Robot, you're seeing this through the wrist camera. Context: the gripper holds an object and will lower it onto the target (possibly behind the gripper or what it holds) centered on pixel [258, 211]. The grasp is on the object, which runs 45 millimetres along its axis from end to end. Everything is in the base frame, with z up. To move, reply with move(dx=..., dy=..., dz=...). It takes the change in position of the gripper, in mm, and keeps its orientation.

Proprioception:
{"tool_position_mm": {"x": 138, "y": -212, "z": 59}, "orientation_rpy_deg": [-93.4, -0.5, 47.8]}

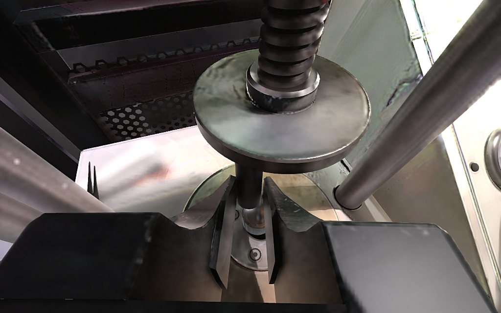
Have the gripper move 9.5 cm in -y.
move(dx=0, dy=-95, dz=0)
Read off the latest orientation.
[-93.4, -0.5, 47.8]
